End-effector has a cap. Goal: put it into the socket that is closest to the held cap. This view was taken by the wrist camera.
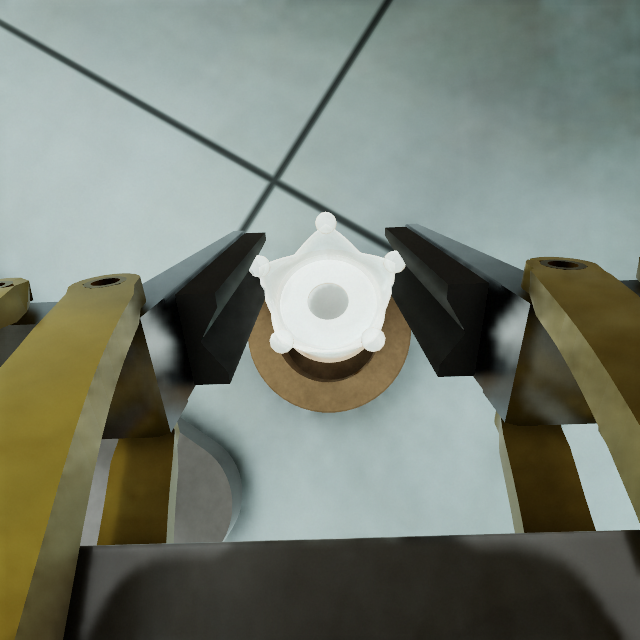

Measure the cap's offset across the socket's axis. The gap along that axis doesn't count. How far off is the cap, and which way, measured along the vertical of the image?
4 mm toward the top
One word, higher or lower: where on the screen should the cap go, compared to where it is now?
lower
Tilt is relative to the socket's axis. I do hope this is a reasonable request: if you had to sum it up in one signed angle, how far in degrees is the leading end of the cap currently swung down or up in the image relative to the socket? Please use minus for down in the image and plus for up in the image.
-14°
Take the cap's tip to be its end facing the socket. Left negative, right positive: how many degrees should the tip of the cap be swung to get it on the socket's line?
2°
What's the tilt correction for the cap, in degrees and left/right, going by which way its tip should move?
2° right
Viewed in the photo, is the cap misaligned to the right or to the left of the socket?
Right
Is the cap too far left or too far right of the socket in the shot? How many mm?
Right, 2 mm
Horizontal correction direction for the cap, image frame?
left
